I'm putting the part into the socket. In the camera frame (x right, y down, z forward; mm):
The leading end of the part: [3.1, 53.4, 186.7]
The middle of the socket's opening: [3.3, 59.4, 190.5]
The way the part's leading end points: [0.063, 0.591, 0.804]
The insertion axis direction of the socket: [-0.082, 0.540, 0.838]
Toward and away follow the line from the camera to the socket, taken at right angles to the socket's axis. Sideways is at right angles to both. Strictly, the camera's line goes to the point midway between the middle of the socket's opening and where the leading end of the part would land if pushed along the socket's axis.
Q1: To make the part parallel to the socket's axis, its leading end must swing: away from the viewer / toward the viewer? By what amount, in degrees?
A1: 1 degree away
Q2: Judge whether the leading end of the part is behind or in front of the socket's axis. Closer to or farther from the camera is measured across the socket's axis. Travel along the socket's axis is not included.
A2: behind
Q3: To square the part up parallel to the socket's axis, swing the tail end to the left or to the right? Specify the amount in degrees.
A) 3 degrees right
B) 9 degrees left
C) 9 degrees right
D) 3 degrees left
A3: C
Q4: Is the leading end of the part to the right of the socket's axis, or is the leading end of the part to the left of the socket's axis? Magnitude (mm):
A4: 2 mm left
